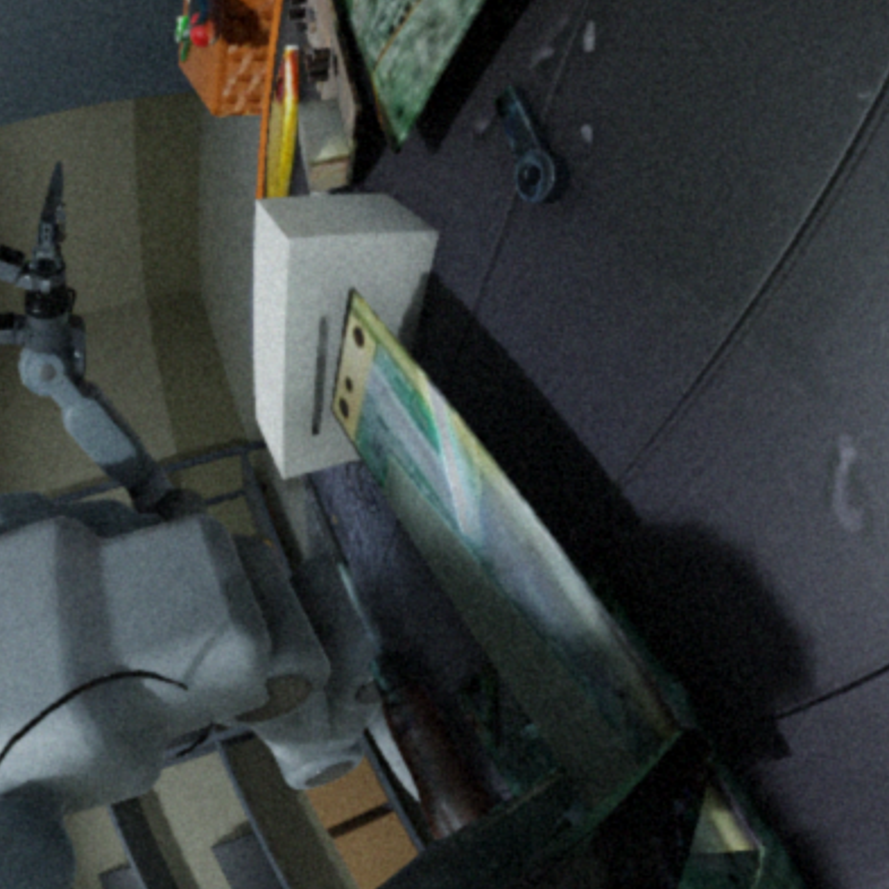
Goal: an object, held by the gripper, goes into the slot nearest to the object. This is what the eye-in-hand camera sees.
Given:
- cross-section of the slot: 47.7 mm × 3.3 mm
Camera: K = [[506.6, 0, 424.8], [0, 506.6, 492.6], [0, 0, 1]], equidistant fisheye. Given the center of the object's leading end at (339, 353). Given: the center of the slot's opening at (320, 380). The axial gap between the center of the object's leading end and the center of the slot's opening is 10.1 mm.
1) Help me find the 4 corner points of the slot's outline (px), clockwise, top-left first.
(320, 316), (330, 314), (320, 433), (312, 435)

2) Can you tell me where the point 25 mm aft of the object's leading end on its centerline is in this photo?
(381, 413)

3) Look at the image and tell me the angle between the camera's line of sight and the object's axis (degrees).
48°

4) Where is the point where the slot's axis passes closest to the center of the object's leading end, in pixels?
(331, 399)

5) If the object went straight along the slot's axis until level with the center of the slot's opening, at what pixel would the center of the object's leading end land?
(327, 334)

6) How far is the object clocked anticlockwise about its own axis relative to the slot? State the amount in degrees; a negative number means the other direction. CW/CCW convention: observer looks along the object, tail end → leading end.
+1

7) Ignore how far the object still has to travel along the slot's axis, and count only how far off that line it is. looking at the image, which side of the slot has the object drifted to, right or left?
right

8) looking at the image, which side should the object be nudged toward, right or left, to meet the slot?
left

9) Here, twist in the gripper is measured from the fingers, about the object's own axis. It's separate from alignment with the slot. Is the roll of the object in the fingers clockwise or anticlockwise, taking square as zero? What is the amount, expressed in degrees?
Anticlockwise, 1°

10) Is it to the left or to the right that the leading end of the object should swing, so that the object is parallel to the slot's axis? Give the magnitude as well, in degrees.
Right, 1°

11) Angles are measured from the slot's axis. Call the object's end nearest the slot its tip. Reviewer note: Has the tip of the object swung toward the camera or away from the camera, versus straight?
The tip has swung 6° toward the camera.

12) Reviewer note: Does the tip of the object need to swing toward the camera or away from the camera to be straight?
The tip needs to swing 6° away from the camera.

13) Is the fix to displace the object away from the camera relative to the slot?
Yes

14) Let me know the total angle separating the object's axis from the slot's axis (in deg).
6°

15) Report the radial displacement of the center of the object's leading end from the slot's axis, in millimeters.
17 mm
